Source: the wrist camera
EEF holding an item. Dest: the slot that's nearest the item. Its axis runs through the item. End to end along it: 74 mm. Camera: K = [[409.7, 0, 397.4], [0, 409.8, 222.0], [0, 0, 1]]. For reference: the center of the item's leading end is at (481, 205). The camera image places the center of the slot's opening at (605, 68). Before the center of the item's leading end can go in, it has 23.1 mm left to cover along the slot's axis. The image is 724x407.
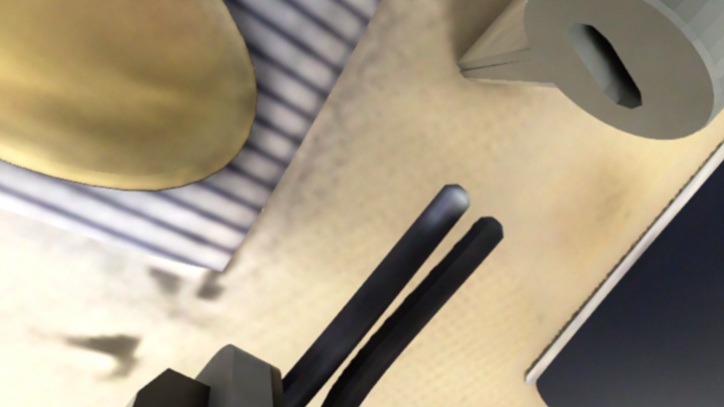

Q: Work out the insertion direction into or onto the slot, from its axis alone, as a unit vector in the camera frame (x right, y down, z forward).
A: [0.67, -0.74, -0.05]

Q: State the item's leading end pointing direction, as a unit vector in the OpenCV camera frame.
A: [0.66, -0.75, 0.02]

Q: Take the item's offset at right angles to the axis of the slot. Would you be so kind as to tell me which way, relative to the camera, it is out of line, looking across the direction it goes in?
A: Away from the camera

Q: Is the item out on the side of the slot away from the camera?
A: Yes

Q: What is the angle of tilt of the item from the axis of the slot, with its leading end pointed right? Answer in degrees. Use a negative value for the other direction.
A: -1

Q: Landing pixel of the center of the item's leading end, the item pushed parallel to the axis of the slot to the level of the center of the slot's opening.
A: (599, 75)

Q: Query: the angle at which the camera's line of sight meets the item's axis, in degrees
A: 80°

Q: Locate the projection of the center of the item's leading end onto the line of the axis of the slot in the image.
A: (481, 203)

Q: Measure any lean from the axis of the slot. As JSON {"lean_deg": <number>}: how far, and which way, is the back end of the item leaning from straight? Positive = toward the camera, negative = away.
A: {"lean_deg": 4}

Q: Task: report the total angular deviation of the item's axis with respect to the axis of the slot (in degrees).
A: 4°
